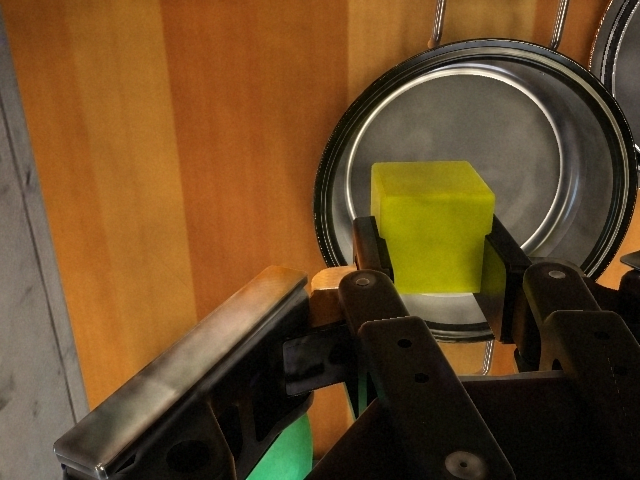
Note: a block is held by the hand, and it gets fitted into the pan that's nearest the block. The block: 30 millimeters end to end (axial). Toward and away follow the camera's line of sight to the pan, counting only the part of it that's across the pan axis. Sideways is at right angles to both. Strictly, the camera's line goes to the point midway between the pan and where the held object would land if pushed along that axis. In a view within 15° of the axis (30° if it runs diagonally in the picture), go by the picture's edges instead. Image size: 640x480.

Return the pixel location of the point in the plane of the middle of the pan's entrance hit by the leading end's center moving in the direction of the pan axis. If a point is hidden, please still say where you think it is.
(416, 203)

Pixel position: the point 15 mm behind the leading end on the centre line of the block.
(426, 225)

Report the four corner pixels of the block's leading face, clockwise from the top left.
(371, 161), (469, 159), (461, 247), (369, 249)

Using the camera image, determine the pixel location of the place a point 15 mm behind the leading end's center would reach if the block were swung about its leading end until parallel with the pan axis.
(425, 224)

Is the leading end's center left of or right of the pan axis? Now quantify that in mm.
15 mm left

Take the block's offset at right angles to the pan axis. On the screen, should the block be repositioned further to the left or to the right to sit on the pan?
It should be repositioned further to the right.

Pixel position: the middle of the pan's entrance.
(473, 207)

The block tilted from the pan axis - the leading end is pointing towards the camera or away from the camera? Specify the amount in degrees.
2° towards

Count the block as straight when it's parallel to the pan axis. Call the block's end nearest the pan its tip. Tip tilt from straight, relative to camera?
2° toward the camera.

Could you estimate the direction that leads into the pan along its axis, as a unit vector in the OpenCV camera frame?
[0.01, -0.40, 0.92]

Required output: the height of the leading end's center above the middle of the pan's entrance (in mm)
2

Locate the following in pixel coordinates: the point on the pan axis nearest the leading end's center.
(475, 210)

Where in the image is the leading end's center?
(417, 206)

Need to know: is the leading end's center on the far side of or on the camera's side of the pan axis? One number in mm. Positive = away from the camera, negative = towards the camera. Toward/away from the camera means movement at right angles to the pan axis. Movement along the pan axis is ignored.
-11

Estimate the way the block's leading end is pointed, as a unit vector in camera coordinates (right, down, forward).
[-0.01, -0.42, 0.91]

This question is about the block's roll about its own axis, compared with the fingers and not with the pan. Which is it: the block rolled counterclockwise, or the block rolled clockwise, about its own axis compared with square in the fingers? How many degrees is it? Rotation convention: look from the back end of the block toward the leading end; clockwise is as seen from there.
1° clockwise
